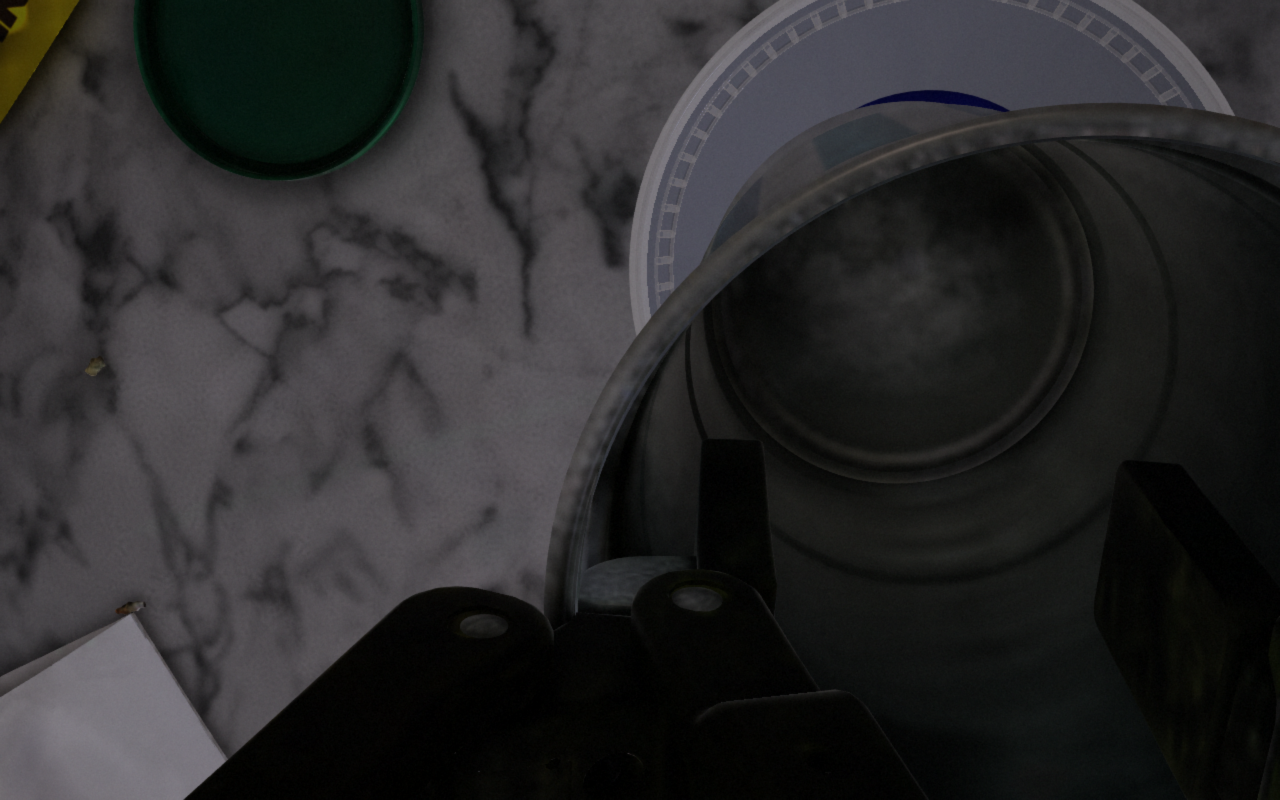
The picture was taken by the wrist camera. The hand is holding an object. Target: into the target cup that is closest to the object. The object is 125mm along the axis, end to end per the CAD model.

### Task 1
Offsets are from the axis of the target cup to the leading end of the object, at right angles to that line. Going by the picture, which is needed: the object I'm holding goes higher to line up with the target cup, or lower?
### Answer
higher
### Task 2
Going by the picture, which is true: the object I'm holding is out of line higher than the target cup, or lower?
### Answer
lower
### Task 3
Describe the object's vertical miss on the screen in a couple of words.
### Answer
Too far down
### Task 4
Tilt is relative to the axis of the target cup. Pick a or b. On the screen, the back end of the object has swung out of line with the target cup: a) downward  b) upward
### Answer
a
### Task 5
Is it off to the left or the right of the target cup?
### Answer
left
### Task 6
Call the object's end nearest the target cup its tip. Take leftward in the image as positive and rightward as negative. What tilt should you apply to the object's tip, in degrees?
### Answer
-7°
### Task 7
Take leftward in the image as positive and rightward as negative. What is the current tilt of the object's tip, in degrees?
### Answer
7°
